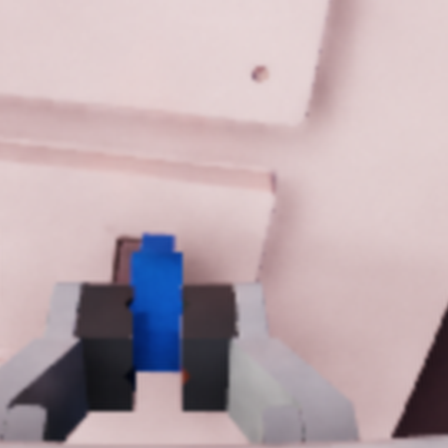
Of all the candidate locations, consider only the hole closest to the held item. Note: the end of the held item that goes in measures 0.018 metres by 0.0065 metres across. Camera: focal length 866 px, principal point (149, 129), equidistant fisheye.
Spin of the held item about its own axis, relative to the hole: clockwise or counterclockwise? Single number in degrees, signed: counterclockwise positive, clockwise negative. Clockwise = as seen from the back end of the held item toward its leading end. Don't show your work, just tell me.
+8

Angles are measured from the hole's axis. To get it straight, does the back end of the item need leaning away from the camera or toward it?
Away from the camera

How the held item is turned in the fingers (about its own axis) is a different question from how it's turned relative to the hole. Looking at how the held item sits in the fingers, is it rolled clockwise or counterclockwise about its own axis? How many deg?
0°

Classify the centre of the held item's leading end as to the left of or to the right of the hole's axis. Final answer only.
Right

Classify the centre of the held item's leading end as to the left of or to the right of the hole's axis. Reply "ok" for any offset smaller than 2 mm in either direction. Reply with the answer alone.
Right

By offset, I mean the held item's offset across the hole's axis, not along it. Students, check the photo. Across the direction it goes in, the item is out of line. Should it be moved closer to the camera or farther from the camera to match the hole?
Farther

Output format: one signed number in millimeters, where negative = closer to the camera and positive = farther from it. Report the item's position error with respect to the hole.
-9
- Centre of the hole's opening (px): (136, 281)
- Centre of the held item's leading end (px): (158, 271)
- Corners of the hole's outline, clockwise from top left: (121, 241), (162, 245), (151, 318), (112, 314)
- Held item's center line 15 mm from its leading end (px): (157, 316)
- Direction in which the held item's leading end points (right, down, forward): [0.03, -0.41, 0.91]
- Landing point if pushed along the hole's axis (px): (159, 246)
